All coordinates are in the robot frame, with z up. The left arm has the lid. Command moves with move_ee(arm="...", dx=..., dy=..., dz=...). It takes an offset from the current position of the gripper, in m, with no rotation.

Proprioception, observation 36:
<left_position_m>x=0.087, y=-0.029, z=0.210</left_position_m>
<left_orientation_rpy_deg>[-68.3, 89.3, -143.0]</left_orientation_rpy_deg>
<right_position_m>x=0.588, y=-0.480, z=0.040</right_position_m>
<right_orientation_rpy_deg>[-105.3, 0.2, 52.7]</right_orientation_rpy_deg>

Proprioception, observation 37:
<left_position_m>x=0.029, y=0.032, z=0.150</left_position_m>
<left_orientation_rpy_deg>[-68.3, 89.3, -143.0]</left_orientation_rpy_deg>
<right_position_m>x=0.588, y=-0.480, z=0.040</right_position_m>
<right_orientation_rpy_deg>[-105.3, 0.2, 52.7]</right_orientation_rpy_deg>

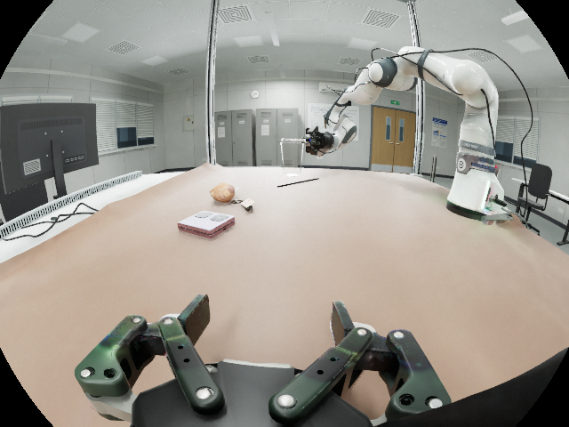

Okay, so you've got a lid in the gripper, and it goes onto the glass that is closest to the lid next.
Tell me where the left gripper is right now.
x=0.029, y=0.032, z=0.150
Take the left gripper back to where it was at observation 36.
move_ee(arm="left", dx=0.058, dy=-0.061, dz=0.060)
